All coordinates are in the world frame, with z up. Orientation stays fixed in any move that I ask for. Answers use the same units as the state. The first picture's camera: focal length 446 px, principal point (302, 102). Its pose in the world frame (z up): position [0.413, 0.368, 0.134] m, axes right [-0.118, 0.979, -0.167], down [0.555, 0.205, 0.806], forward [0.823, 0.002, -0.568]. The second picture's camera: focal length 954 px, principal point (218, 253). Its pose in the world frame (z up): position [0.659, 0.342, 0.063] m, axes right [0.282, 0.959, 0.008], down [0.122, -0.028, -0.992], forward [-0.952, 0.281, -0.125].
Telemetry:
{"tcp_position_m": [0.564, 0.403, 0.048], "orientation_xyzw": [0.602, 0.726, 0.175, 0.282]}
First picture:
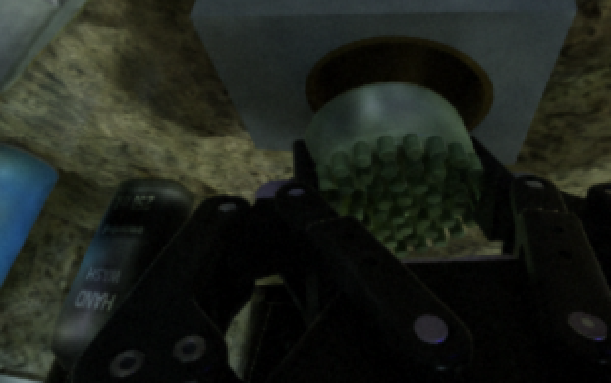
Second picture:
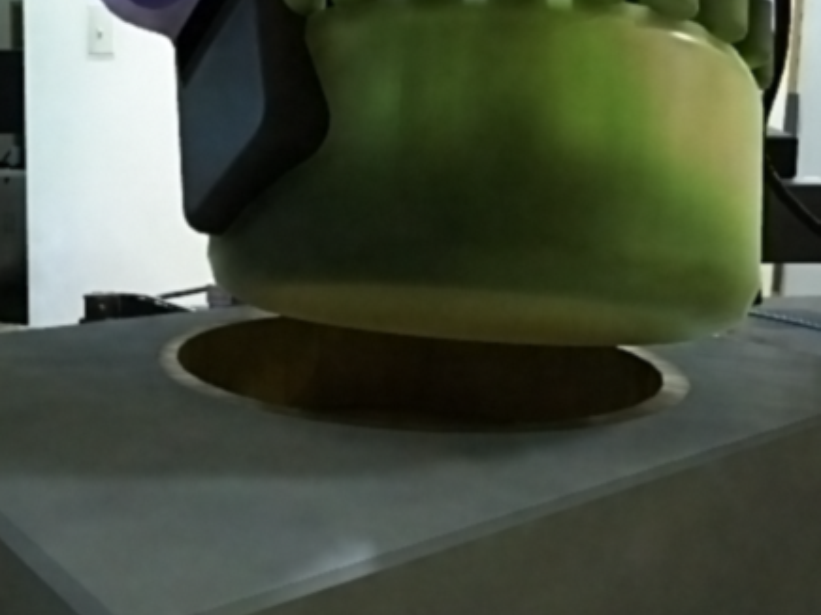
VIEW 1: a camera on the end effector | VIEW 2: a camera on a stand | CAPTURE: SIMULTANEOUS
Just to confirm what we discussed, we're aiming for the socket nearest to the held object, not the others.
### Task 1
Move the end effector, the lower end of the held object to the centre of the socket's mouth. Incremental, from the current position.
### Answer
[-0.015, 0.001, -0.008]

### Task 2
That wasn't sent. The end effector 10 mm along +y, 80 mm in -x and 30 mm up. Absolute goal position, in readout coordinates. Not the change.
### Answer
[0.484, 0.413, 0.078]
